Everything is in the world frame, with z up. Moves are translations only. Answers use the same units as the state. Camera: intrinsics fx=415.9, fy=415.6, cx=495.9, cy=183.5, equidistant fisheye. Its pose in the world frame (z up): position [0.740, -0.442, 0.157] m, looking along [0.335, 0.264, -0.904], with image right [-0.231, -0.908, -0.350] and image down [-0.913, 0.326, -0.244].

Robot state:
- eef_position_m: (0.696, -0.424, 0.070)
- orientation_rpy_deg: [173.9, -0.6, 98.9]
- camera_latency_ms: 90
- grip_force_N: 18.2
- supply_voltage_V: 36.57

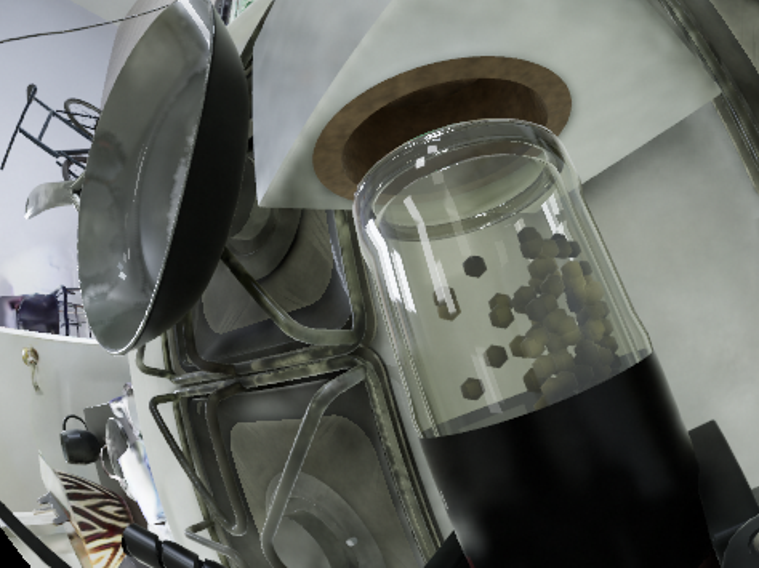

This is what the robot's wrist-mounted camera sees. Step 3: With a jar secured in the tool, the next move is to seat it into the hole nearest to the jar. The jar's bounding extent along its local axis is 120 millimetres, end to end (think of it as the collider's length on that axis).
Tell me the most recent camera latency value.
90 ms
